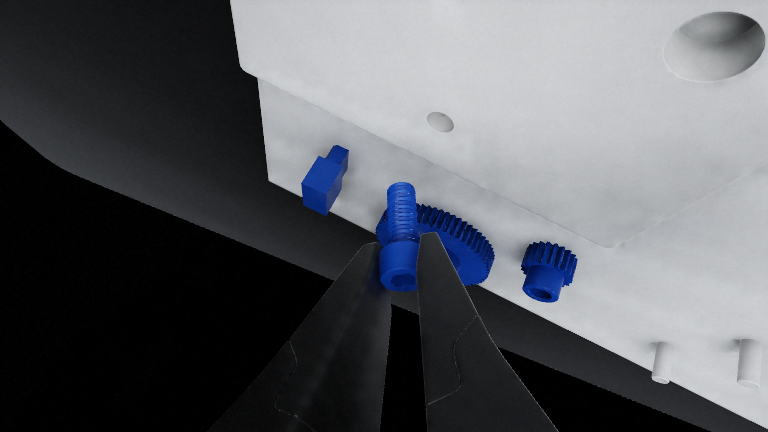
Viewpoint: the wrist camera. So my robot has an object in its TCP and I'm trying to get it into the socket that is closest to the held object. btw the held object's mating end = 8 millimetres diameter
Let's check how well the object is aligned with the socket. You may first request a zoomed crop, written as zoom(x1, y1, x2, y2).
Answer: zoom(260, 40, 530, 310)
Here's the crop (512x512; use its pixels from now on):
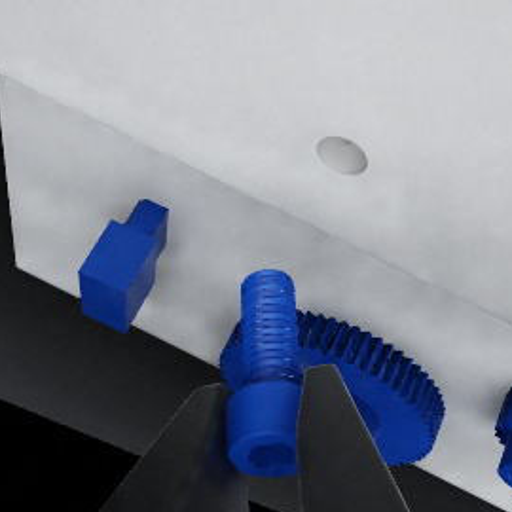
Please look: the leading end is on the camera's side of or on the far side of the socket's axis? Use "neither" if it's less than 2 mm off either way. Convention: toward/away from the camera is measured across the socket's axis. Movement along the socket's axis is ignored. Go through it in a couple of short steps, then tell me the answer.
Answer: Leading end at [267, 286], socket at [341, 157]
Gap along the axis ≈ 31.6 mm
Pushed straight in, it lands at [343, 136]
Its miss has a component of 19.1 px towards the camera
Scale that way ≈ 3.94 px/mm
Offset = 19.1 / 3.94 = 4.8 mm
=> Camera's side
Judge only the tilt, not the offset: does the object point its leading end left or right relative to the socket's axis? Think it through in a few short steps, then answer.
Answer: Leading end at [267, 286]
20 mm back along its center line: [272, 402]
If it were straight, that would be at [210, 398]
The difference has a component of 56.6 px right
At about 7.31 px/mm, that's 56.6 / 7.31 = 7.7 mm
Its rear end leans asin(7.7 / 20) = 23° that way, so its leading end points left
=> Left
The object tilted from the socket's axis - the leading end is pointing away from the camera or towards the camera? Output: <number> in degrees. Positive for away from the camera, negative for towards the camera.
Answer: +12
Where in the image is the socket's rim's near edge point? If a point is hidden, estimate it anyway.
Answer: [349, 141]
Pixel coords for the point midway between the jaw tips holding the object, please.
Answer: [280, 388]
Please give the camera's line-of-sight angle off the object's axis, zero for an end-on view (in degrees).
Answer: 52
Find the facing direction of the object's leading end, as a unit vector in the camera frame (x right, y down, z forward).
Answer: [-0.01, -0.82, 0.58]
